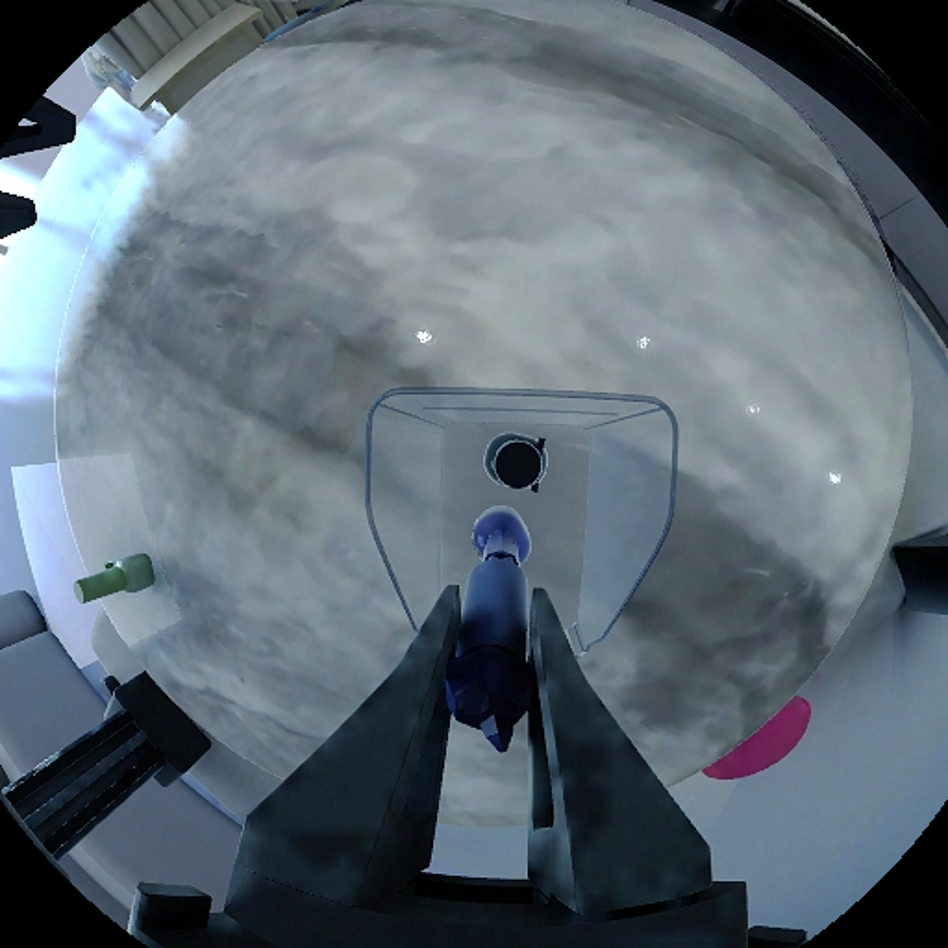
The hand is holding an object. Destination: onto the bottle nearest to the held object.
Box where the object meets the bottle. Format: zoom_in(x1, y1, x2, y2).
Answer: zoom_in(380, 460, 620, 700)
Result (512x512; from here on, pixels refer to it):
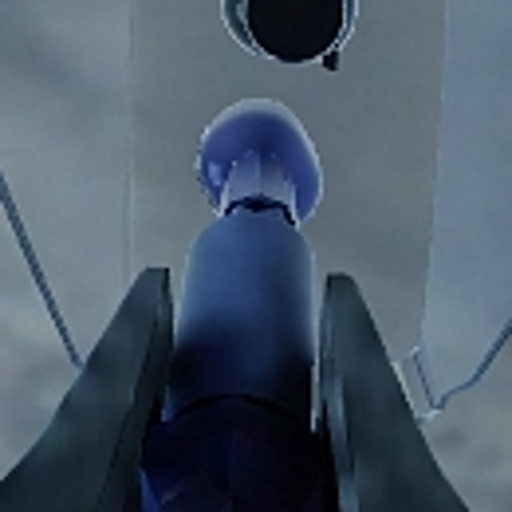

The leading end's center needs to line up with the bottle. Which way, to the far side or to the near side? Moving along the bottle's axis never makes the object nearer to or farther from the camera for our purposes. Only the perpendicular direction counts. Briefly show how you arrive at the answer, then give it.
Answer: Leading end at [251, 266], bottle at [256, 232]
Gap along the axis ≈ 27.9 mm
Pushed straight on, it lands at [255, 218]
Its miss has a component of 14.7 px to the near side
Scale that way ≈ 4.96 px/mm
Offset = 14.7 / 4.96 = 3.0 mm
So: far side

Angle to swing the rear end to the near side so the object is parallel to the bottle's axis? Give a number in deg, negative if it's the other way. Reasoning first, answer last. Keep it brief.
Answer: If it were straight, the object would be seen about 20° from end-on
It's seen about 34° from end-on
Its rear end leans 34 - 20 = 14° to the far side, so its leading end points to the near side
So: 14

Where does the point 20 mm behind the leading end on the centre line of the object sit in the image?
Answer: [244, 344]

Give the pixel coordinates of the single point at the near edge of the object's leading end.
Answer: [255, 210]

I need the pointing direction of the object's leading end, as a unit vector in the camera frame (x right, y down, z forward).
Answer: [0.10, -0.30, 0.95]

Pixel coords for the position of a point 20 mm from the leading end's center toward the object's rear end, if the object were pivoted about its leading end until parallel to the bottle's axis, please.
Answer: [246, 314]
